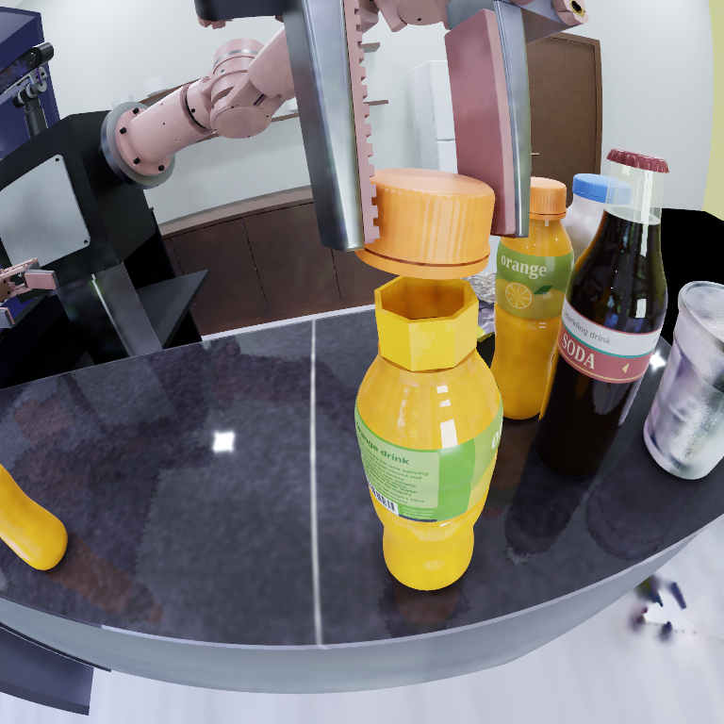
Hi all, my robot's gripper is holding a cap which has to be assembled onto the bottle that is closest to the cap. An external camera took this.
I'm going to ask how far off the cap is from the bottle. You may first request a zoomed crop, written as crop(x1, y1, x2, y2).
crop(340, 160, 560, 380)
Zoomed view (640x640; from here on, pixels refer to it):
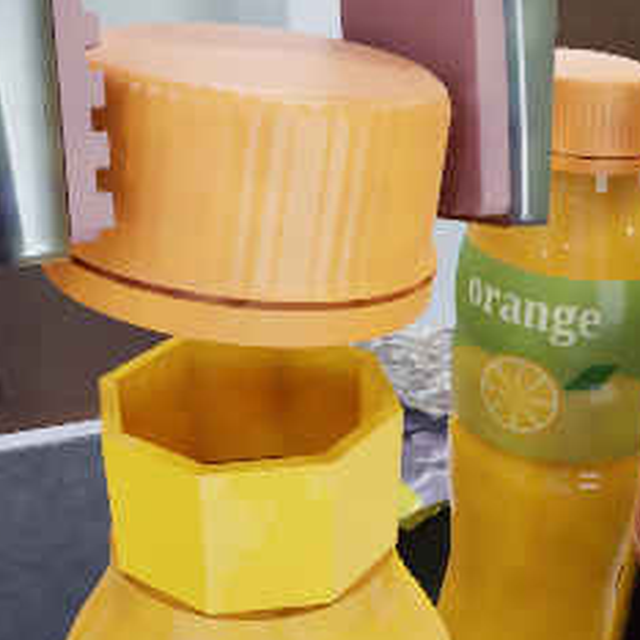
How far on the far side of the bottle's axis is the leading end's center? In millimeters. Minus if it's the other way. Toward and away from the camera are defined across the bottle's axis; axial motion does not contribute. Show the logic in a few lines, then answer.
Leading end at (236, 261), bottle at (246, 391)
Gap along the axis ≈ 11.3 mm
Pushed straight on, it lands at (244, 381)
Its miss has a component of 10.4 px farther from the camera
Scale that way ≈ 5.51 px/mm
Offset = 10.4 / 5.51 = 1.9 mm
Answer: 1.9
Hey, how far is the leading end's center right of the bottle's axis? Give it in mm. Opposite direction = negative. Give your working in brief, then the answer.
Leading end at (236, 261), bottle at (246, 391)
Gap along the axis ≈ 11.3 mm
Pushed straight on, it lands at (244, 381)
Its miss has a component of 1.5 px left
Scale that way ≈ 11.61 px/mm
Offset = 1.5 / 11.61 = 0.1 mm
Answer: -0.1
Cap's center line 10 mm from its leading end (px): (247, 144)
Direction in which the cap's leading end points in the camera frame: [-0.02, 0.78, 0.63]
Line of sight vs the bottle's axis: 61°
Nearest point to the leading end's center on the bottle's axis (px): (238, 269)
